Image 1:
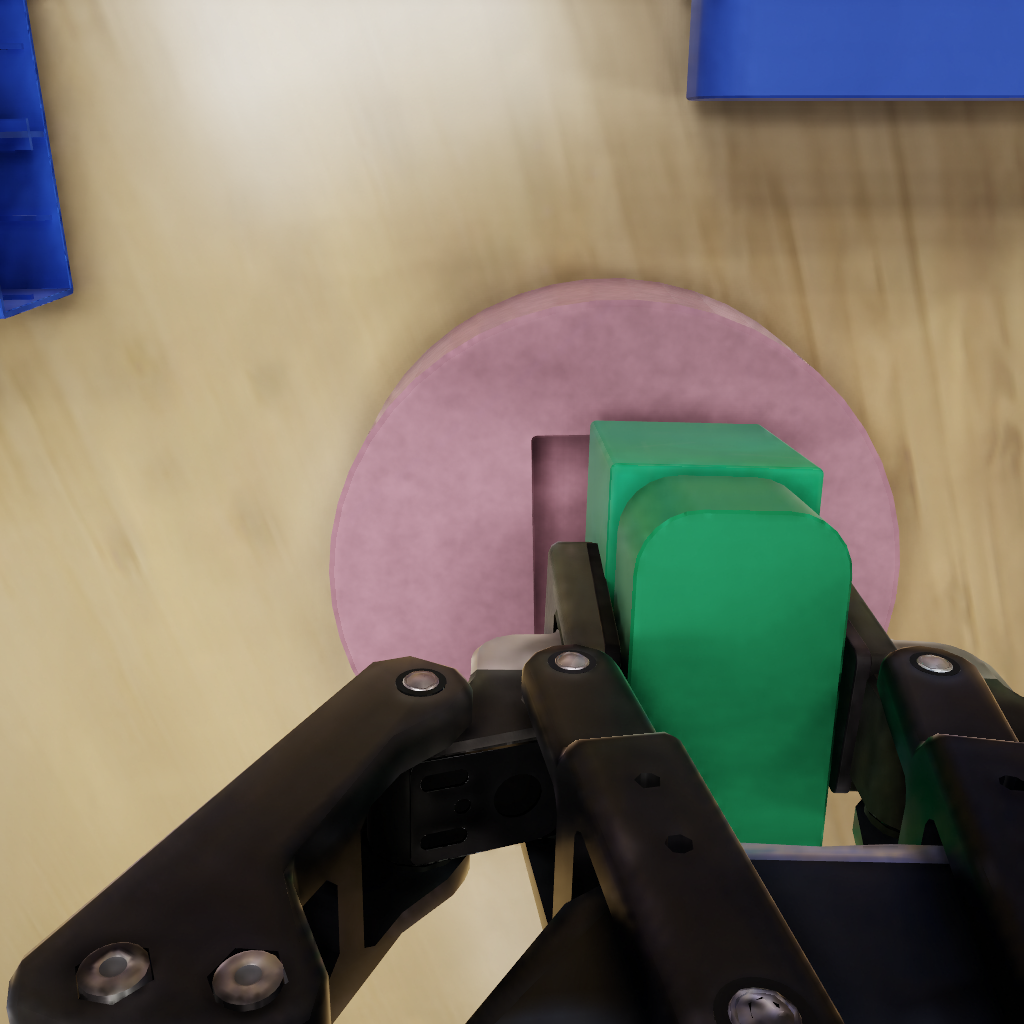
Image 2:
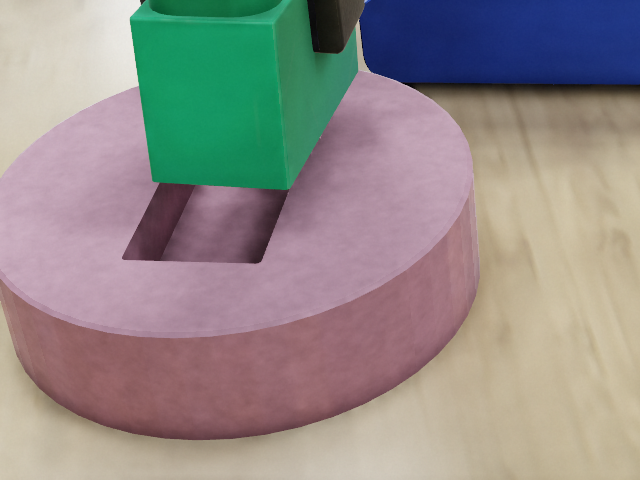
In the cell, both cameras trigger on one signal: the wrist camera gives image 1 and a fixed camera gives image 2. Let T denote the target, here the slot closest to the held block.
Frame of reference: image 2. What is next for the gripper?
Tilt the held block's rear end 3° left and 5° toward the camera, pivoting on its leading end. Turn it 3° counterclockwise, as seen from its rear end. Move the held block 10.2 mm left and 2.1 mm toward the camera. Then push it straight in.
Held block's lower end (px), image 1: (666, 588)
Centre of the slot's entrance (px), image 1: (612, 586)
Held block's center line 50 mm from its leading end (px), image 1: (719, 703)
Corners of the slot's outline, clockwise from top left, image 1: (531, 435), (698, 433), (685, 722), (535, 724)
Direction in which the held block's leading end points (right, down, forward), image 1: [0.00, -0.25, 0.97]
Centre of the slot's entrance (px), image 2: (226, 180)
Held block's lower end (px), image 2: (261, 122)
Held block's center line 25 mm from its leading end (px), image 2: (251, 20)
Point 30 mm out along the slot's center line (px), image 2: (205, 67)
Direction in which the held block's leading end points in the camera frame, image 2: [0.07, 0.87, 0.49]
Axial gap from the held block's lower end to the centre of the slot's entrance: 12.5 mm
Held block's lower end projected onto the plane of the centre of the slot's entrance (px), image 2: (268, 168)
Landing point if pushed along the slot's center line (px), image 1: (658, 561)

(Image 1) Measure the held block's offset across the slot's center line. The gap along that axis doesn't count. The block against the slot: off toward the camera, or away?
toward the camera

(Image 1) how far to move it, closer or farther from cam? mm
farther, 3.2 mm
